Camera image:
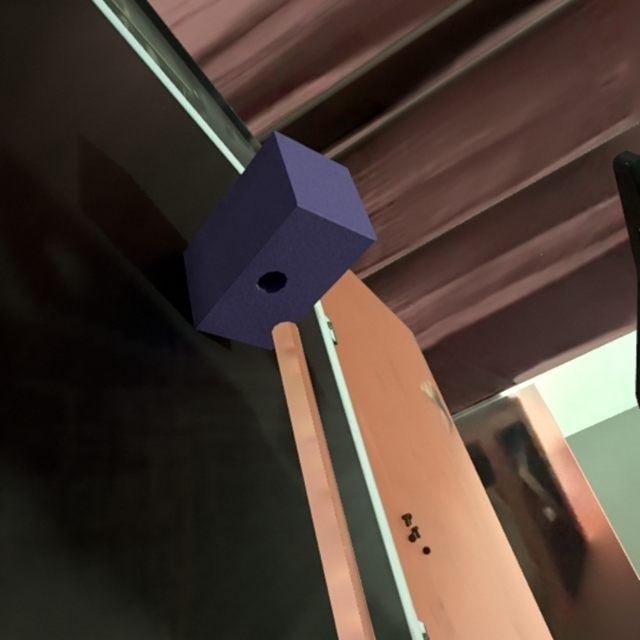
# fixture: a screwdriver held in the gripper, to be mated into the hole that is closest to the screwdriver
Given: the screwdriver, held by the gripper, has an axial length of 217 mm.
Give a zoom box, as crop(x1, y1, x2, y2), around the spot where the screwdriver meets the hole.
crop(190, 200, 410, 420)
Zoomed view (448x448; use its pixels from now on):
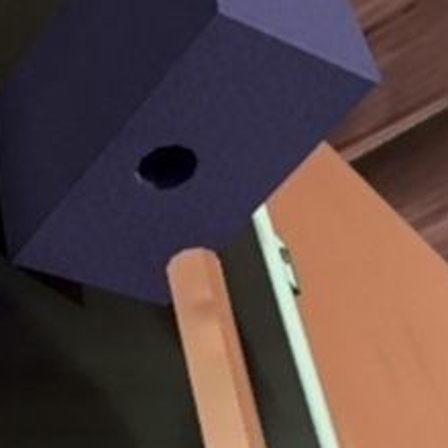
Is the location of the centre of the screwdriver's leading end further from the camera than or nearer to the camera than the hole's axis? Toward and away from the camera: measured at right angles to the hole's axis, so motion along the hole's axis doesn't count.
nearer
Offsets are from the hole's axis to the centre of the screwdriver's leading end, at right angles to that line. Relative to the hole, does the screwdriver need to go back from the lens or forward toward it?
Back from the lens, 4.1 mm.
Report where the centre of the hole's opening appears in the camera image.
x=167, y=167
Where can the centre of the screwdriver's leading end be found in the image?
x=192, y=264
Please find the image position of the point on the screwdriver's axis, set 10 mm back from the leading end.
x=210, y=332
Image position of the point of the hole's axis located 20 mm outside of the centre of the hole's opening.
x=199, y=290
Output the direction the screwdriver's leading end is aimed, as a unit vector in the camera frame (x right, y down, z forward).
[-0.23, -0.73, 0.64]
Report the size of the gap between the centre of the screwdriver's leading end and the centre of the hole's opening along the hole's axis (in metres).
0.0193 m
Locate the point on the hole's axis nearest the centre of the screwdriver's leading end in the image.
x=197, y=285
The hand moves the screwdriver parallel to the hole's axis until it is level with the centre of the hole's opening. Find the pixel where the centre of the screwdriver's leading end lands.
x=161, y=146
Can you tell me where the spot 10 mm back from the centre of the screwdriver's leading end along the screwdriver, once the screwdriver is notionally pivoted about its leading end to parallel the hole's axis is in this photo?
x=210, y=333
